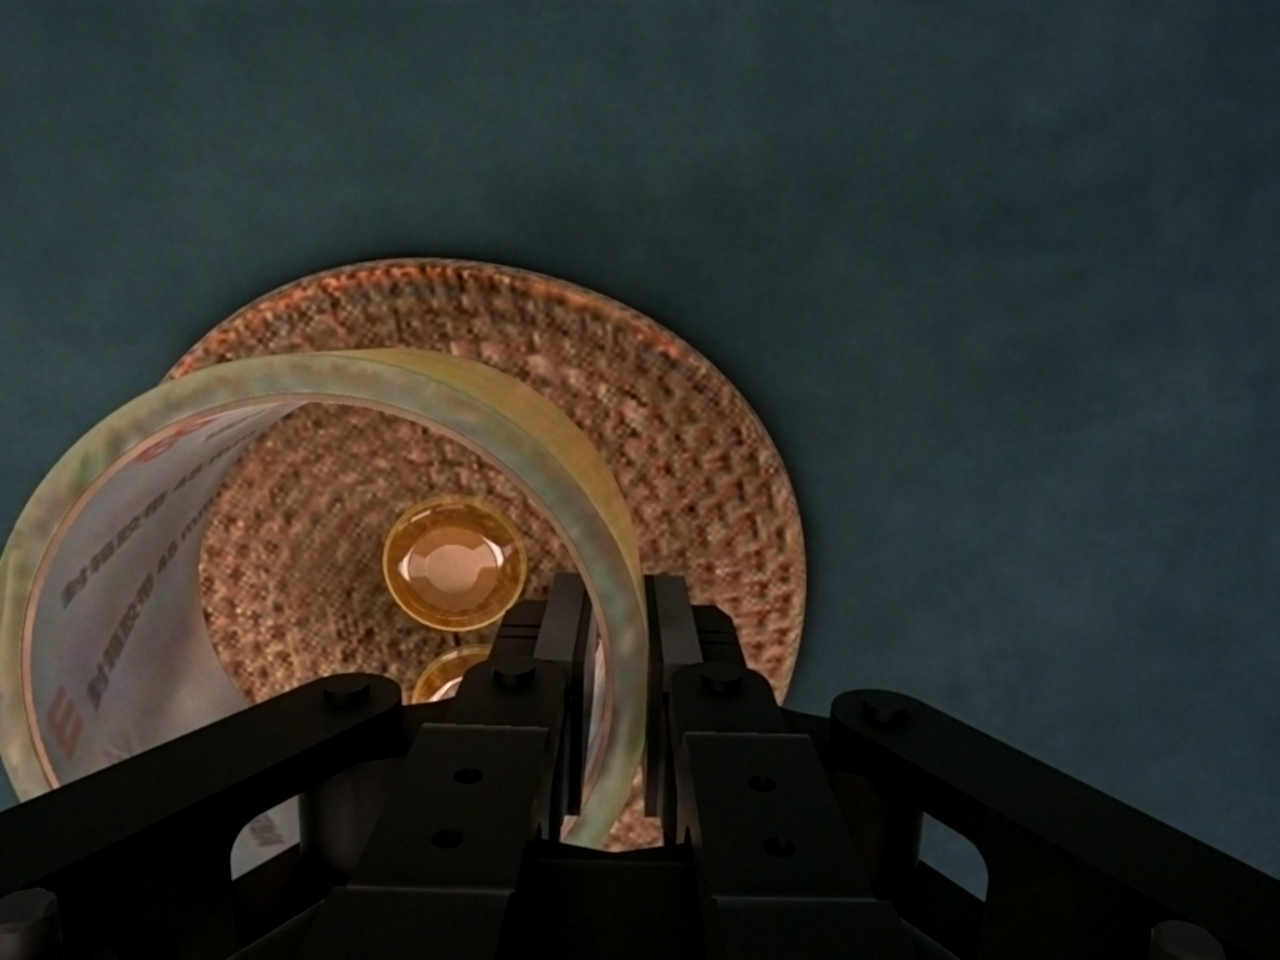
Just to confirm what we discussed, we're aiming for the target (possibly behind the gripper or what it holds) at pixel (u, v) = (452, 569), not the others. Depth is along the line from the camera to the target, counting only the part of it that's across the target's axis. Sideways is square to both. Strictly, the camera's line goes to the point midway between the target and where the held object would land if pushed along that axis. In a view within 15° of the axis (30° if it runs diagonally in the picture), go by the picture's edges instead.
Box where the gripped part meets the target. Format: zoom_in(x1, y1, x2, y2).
zoom_in(0, 110, 780, 890)
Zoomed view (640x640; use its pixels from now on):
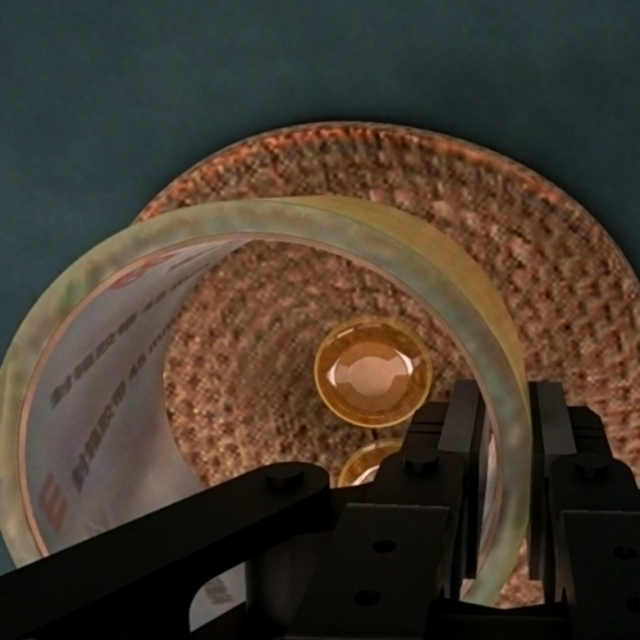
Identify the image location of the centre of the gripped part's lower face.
[332, 390]
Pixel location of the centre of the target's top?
[371, 377]
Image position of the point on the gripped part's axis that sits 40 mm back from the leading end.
[284, 447]
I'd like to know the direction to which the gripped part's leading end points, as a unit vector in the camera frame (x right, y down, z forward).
[-0.02, -0.15, 0.99]
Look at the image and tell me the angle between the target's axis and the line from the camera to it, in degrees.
21°
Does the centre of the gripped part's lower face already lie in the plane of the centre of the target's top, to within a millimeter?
No
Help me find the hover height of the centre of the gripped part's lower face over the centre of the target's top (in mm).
19.0 mm
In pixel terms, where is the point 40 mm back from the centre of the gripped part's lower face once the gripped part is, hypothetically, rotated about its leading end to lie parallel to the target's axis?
[289, 469]
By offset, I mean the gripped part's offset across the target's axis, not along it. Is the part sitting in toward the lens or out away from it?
in
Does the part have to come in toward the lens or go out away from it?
out
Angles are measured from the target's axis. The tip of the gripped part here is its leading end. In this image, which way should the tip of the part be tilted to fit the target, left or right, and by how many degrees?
Left, 4 degrees
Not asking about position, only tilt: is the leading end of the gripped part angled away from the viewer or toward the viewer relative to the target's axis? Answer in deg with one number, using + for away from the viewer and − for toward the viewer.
5
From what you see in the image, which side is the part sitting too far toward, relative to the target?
The left
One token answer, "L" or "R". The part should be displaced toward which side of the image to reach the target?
R
